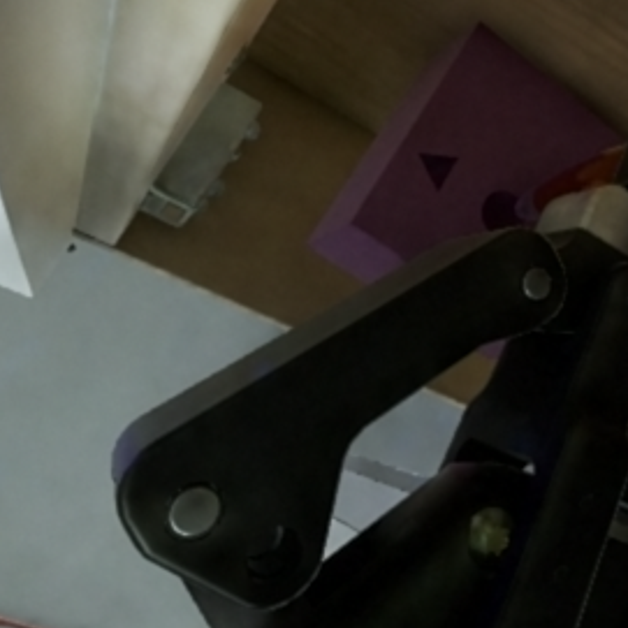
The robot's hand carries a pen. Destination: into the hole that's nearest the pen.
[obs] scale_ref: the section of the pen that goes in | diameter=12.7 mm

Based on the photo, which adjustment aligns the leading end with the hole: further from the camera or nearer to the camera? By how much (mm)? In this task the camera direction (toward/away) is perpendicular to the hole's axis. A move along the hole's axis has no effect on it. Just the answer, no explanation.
Nearer, 4 mm
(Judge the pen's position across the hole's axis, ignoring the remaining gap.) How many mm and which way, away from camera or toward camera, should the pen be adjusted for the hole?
4 mm toward the camera.
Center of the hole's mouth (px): (503, 214)
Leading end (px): (519, 210)
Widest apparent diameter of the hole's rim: 50 px
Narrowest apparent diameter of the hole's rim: 43 px
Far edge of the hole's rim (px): (523, 208)
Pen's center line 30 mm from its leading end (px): (582, 189)
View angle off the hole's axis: 30°
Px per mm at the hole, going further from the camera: 3.2
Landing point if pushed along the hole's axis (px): (515, 212)
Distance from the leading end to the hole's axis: 4 mm
